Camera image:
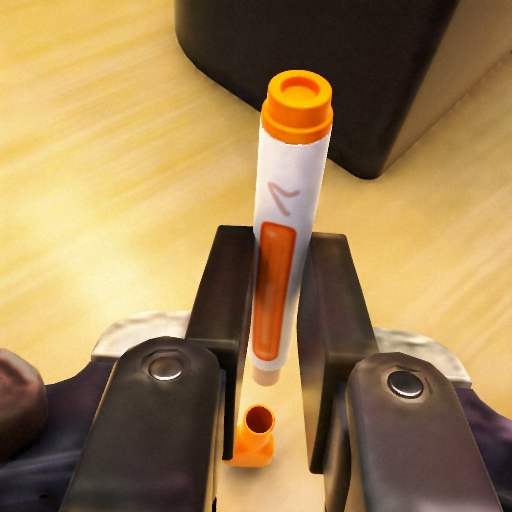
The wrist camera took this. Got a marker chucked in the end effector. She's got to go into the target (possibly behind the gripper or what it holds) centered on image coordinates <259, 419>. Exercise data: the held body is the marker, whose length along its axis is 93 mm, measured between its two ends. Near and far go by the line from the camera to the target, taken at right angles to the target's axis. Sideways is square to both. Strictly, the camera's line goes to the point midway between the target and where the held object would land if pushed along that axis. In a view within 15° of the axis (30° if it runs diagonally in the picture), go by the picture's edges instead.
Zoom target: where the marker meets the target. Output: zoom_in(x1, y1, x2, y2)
zoom_in(180, 320, 350, 490)
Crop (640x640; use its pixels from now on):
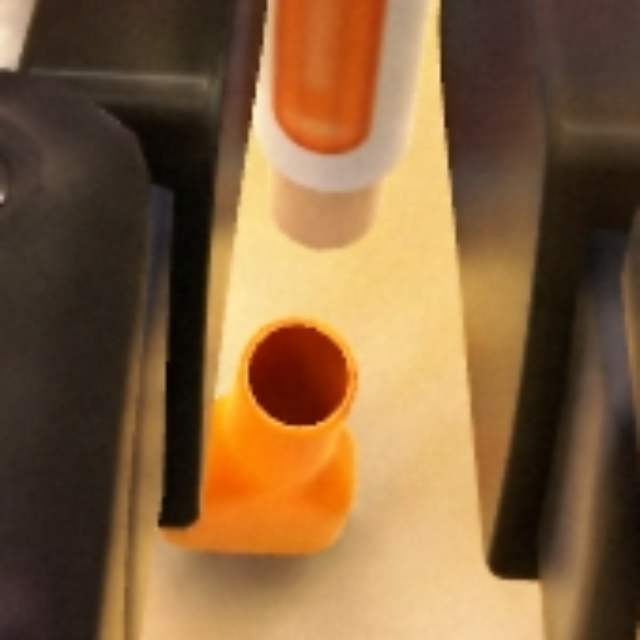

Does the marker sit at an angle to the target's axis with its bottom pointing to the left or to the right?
Right

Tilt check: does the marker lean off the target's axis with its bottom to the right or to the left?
Right

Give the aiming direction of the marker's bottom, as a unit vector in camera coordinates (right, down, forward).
[-0.04, 0.61, 0.79]

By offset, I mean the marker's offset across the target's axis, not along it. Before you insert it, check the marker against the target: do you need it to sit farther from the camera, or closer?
Farther

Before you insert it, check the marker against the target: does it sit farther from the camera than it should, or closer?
Closer

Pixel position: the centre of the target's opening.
(298, 375)

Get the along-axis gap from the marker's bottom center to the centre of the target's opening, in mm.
35.3 mm

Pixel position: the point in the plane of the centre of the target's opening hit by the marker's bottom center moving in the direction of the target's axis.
(266, 388)

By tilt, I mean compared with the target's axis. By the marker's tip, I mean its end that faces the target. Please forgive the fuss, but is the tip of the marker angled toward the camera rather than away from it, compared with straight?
Yes

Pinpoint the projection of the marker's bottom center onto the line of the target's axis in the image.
(356, 226)

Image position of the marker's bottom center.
(318, 242)

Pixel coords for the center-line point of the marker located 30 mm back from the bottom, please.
(345, 30)
